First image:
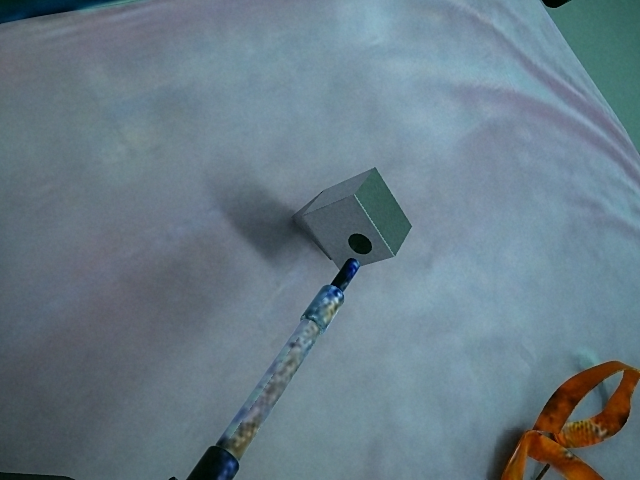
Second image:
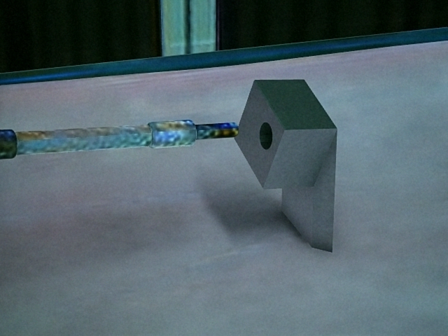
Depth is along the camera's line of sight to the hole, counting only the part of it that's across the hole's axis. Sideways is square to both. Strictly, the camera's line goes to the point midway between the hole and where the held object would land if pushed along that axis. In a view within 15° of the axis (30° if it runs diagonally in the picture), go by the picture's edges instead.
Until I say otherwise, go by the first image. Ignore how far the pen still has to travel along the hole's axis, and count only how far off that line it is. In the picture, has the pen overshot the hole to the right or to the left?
It has overshot to the right.
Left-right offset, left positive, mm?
-2.2 mm
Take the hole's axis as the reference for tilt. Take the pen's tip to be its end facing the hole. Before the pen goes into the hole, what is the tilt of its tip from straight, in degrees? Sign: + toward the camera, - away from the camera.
+1.9°
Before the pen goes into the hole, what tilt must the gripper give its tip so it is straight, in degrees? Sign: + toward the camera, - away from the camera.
-1.9°
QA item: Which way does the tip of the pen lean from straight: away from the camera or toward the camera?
The tip leans 1.9° toward the camera.
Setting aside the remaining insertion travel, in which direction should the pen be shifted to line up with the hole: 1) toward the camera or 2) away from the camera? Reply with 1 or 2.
2
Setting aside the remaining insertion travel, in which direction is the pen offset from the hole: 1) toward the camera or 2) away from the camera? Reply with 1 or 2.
1
